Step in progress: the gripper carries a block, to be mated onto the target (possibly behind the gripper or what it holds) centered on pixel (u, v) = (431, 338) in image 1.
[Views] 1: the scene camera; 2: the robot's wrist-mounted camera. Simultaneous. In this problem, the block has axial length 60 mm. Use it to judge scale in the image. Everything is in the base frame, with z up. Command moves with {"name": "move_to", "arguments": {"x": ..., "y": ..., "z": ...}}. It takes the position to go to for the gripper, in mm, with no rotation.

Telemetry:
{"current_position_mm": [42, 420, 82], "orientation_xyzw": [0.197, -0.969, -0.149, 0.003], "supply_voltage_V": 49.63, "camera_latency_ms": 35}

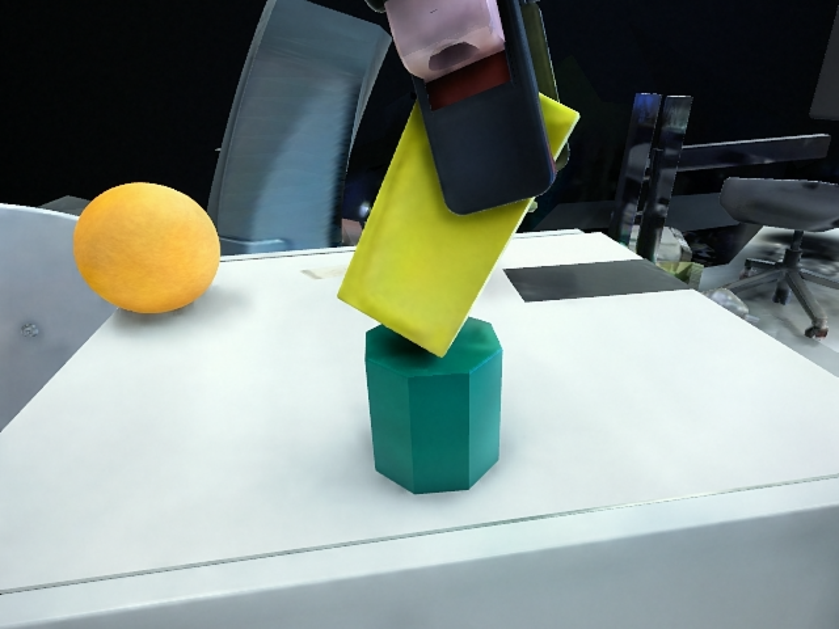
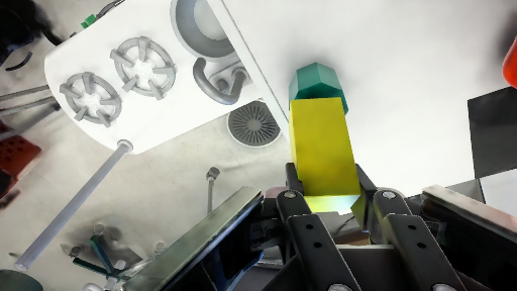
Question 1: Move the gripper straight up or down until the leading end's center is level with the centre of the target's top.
{"name": "move_to", "arguments": {"x": 42, "y": 420, "z": 71}}

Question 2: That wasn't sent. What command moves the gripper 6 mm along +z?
{"name": "move_to", "arguments": {"x": 42, "y": 420, "z": 88}}
